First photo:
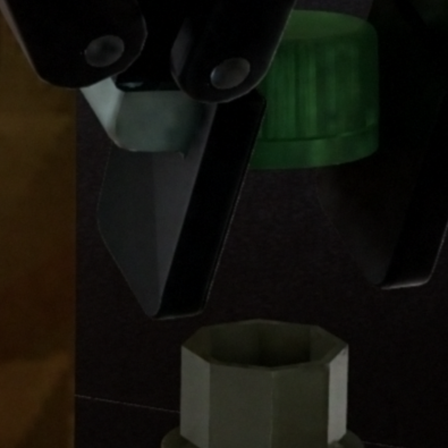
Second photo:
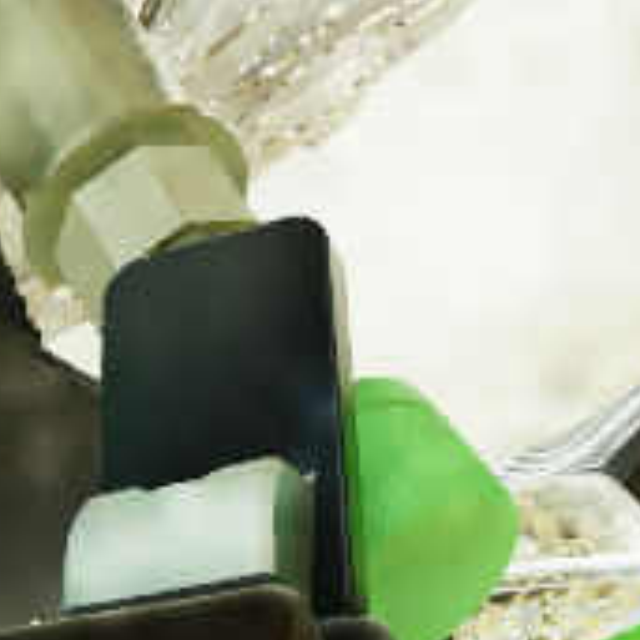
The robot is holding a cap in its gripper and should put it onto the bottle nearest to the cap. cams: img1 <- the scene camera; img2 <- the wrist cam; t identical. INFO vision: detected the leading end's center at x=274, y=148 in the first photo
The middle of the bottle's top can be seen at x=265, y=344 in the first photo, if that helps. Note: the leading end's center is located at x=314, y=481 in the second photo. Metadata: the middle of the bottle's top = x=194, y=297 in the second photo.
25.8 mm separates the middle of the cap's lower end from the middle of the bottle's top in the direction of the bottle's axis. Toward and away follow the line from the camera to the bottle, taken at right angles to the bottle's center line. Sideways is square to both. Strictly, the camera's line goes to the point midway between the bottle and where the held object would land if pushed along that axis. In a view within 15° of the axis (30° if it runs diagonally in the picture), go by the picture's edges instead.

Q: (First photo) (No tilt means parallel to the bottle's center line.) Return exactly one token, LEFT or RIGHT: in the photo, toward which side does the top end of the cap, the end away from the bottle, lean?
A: LEFT

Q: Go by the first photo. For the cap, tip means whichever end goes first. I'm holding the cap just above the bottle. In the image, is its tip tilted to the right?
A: Yes

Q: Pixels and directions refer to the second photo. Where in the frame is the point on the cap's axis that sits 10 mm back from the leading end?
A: x=372, y=556

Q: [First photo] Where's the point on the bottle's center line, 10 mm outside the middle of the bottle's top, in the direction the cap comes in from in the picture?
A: x=266, y=269

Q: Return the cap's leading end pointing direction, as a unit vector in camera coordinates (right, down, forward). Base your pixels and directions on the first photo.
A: [0.01, 0.97, 0.22]

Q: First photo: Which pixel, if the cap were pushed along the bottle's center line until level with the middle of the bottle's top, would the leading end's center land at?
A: x=270, y=343

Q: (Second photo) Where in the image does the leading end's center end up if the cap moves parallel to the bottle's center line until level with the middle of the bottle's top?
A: x=199, y=300

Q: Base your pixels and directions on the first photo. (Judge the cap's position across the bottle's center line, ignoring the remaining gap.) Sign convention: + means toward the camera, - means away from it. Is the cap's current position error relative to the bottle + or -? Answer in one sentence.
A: The error is -.

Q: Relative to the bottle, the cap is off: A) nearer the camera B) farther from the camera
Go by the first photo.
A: B

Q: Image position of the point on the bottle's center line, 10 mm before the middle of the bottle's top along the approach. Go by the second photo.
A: x=236, y=363

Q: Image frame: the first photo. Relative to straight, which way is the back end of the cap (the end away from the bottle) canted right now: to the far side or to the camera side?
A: Far side

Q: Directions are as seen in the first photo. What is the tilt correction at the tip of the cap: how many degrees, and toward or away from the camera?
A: 4° away from the camera

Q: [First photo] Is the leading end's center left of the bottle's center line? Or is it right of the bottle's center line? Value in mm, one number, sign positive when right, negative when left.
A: 0.7
